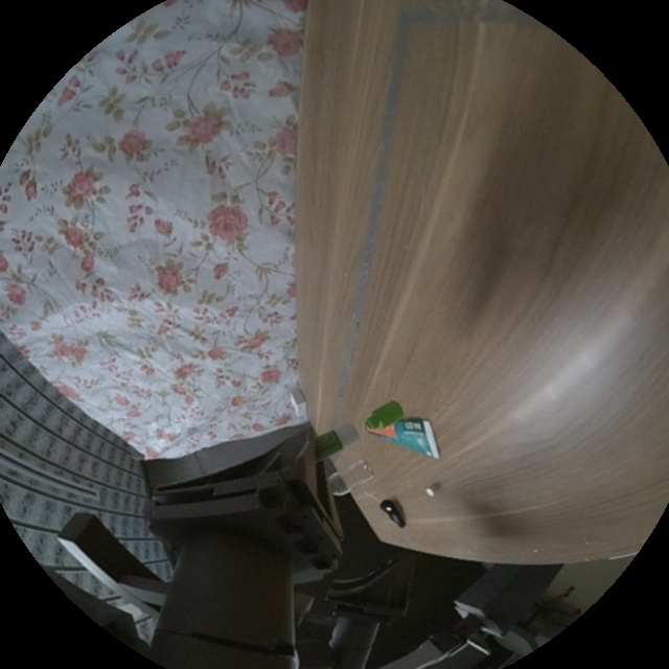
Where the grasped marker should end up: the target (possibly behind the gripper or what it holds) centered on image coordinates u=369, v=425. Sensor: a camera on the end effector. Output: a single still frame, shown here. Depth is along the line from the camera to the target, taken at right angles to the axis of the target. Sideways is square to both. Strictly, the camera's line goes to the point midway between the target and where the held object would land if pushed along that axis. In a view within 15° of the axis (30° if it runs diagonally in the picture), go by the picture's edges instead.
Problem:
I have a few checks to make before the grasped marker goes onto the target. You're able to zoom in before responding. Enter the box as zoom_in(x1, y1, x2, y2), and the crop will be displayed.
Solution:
zoom_in(300, 390, 410, 500)
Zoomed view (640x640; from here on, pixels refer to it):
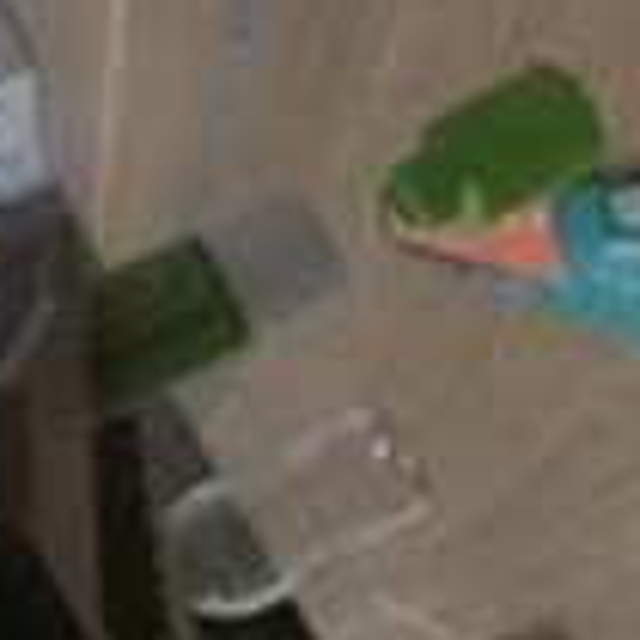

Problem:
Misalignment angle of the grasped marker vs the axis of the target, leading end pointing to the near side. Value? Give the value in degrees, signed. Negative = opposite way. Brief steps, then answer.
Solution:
If it were straight, the grasped marker would be seen about 73° from end-on
It's seen about 79° from end-on
Its tail end leans 79 - 73 = 6° to the far side, so its leading end points to the near side
Final answer: 6

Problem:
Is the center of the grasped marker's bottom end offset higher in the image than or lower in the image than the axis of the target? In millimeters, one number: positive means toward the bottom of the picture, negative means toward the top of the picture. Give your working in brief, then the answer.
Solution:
Leading end at [321, 241], target at [403, 204]
Gap along the axis ≈ 12.4 mm
Pushed straight on, it lands at [401, 199]
Its miss has a component of 5.5 px toward the top of the picture
Scale that way ≈ 7.46 px/mm
Offset = 5.5 / 7.46 = 0.7 mm
Final answer: -0.7
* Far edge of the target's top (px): [391, 211]
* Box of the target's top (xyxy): [381, 169, 426, 239]
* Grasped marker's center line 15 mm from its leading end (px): [216, 293]
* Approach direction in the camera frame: [0.88, -0.32, 0.37]
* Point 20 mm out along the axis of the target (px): [272, 272]
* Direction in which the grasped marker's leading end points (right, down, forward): [0.89, -0.36, 0.27]
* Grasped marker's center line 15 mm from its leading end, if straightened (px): [219, 292]
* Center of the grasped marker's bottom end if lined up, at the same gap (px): [323, 246]
